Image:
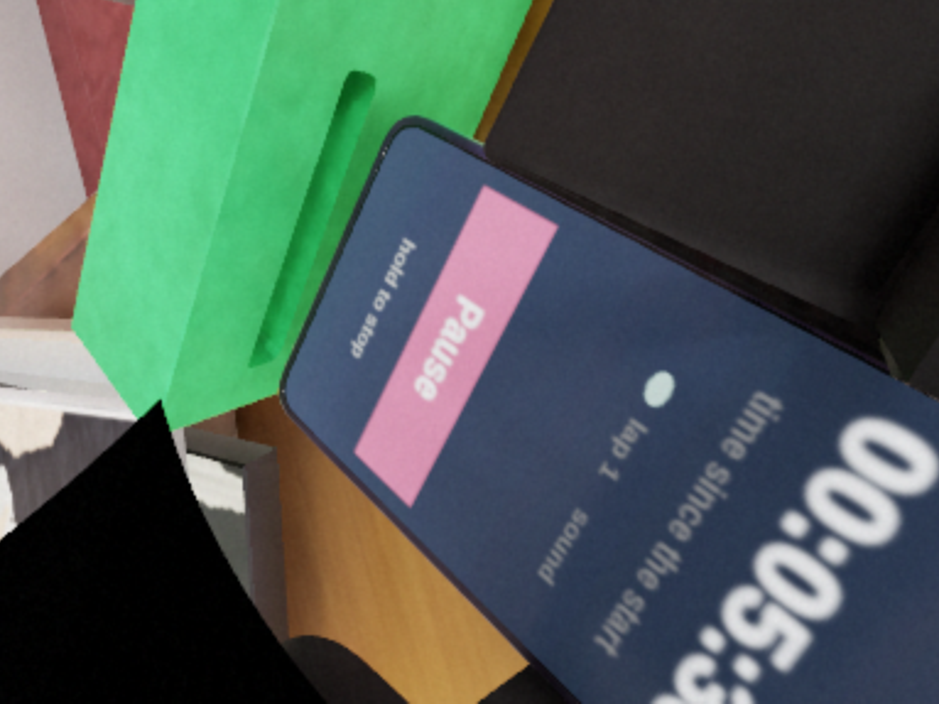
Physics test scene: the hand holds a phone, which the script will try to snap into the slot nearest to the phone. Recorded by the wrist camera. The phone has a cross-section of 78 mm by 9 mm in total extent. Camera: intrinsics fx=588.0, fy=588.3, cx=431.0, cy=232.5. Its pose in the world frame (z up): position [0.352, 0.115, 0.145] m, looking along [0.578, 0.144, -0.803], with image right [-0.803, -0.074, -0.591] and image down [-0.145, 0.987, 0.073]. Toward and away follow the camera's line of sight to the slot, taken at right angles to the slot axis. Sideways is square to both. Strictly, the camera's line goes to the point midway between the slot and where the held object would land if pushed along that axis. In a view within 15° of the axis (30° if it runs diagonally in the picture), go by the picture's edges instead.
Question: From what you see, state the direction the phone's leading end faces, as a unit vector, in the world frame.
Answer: [0.94, -0.34, 0.00]
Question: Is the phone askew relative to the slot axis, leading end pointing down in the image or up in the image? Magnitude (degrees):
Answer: 2 degrees down
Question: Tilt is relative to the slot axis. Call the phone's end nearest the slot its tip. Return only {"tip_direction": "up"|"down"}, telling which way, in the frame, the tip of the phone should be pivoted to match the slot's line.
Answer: {"tip_direction": "up"}
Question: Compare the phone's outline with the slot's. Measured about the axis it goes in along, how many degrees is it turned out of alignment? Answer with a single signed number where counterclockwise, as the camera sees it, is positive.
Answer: -8 degrees
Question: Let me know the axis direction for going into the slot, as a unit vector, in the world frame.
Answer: [0.93, -0.38, 0.00]
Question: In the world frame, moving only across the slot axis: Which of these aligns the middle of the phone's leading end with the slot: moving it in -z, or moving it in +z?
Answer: +z
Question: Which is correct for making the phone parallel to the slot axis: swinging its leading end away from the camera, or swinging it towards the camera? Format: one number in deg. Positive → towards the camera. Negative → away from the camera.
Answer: 1
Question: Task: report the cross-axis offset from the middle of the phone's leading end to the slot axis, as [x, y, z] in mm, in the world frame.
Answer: [-1.2, -2.8, 4.5]
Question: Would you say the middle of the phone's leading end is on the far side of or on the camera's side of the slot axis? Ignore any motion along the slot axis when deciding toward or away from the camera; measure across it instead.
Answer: Far side
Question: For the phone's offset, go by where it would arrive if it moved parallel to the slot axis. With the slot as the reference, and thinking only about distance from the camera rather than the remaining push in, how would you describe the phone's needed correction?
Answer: Closer to the camera
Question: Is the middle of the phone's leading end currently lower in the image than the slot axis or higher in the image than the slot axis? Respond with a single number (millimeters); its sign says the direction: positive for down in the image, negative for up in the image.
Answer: 0
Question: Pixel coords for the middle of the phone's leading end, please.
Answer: x=340, y=260
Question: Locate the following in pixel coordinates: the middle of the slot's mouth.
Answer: x=308, y=233
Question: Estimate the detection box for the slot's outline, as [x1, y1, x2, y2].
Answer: [248, 70, 375, 367]
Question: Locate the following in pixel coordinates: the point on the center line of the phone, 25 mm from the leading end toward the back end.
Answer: x=416, y=317
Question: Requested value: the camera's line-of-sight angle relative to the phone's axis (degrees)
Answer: 54
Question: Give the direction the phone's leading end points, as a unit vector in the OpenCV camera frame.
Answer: [-0.73, -0.47, 0.50]
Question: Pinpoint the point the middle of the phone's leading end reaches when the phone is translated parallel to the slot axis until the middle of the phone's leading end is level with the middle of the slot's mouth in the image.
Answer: x=318, y=242
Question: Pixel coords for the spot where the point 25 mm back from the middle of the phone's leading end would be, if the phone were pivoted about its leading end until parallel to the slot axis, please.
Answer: x=414, y=321
